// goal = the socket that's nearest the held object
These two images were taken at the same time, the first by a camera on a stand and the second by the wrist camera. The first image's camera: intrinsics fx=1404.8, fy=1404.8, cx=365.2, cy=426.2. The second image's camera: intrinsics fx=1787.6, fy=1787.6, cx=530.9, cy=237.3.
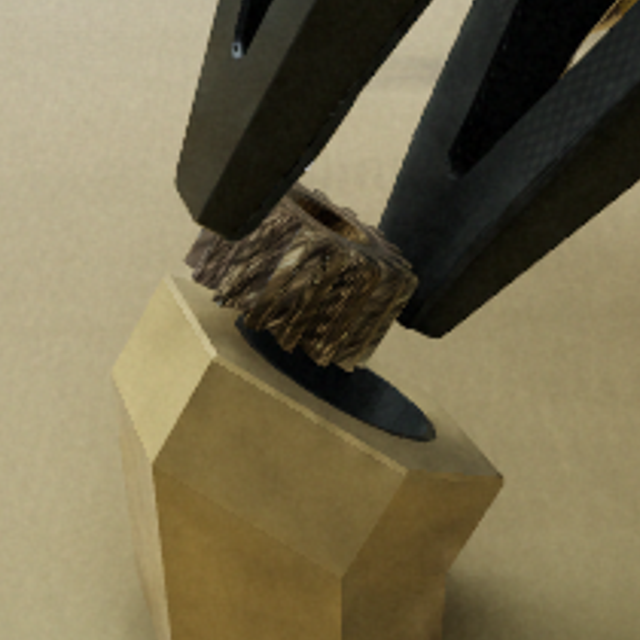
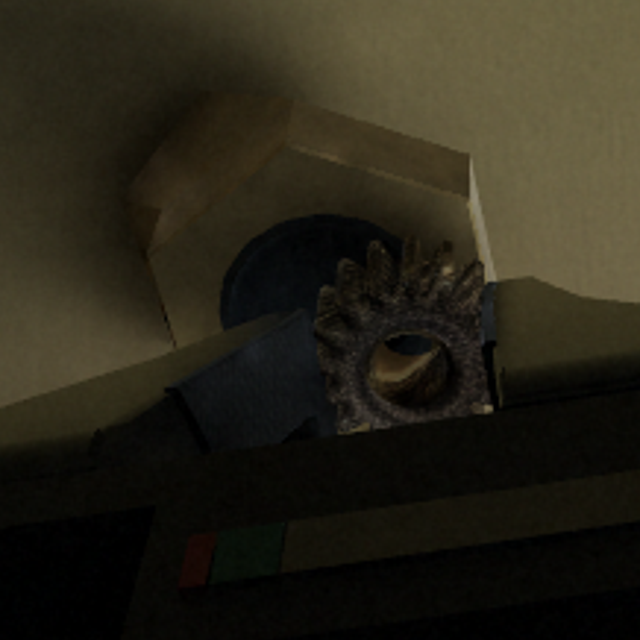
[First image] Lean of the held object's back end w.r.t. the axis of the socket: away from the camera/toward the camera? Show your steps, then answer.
If it were straight, the held object would be seen about 78° from end-on
It's seen about 74° from end-on
Its back end leans 78 - 74 = 4° toward the camera, so its leading end points away from the camera
Answer: toward

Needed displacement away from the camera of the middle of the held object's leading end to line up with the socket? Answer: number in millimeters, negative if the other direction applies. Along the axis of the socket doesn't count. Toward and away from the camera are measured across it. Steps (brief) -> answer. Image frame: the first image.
The first image: leading end at (276, 309), socket at (337, 376)
The second image: leading end at (411, 323), socket at (329, 312)
Let g be the gap along the axis, d the offset away from the first image's camera, and s the offset to the right in the first image
s ≈ -8.7 mm
In the first image it looks 2.6 mm out along the axis: 0.97 g + 0.22 d + 0.01 s = 2.6
In the second image it looks 0.2 mm out along the axis: 0.49 g + 0.86 d - 0.13 s = 0.2
Solving: g = 3.5 mm, d = -3.1 mm
Answer: 3.1
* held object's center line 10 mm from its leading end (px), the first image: (328, 225)
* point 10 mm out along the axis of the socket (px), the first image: (386, 294)
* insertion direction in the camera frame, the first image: [-0.51, 0.83, 0.24]
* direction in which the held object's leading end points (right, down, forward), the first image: [-0.52, 0.80, 0.31]
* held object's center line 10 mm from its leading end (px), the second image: (409, 365)
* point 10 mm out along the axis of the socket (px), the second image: (323, 358)
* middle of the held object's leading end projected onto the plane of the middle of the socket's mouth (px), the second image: (412, 308)
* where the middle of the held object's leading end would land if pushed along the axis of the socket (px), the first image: (260, 338)

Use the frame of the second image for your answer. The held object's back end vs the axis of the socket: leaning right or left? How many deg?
left, 1°

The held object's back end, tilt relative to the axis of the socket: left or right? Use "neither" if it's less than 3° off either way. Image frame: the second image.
neither

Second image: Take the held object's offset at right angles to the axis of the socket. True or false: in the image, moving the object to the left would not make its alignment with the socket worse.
True

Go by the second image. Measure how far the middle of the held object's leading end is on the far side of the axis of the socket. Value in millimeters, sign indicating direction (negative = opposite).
-1.3

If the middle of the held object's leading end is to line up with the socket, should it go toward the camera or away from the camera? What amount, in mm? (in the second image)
away, 1.3 mm
